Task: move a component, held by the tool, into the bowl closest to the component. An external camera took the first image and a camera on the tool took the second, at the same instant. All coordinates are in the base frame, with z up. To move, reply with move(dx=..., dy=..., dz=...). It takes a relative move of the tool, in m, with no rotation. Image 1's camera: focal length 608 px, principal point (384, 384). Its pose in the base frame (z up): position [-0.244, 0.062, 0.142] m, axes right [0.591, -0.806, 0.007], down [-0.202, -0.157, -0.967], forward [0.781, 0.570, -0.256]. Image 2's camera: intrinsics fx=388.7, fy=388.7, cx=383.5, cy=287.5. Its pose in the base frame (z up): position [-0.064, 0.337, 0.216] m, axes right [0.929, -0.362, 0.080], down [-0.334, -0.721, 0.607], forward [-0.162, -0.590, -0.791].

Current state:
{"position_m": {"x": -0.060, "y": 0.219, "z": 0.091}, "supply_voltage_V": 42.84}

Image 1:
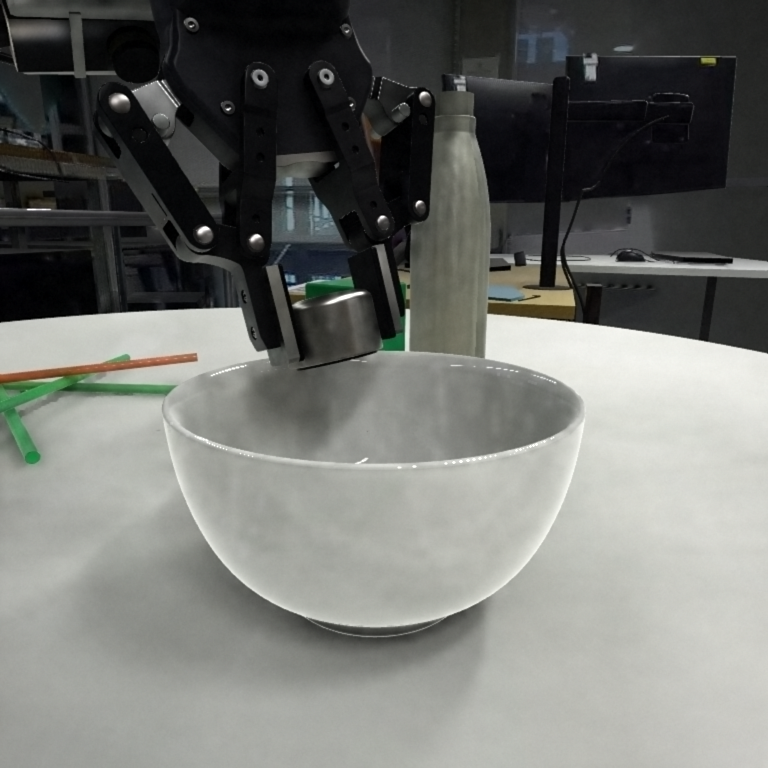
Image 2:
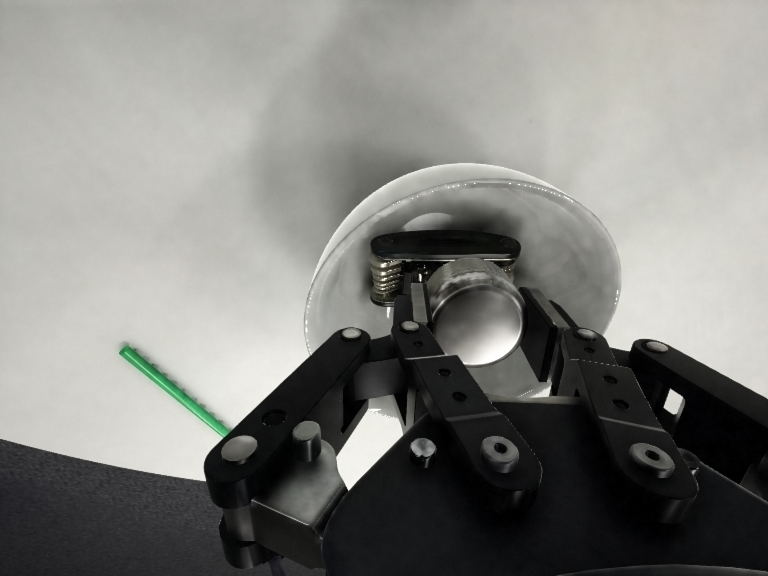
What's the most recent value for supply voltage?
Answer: 42.84 V
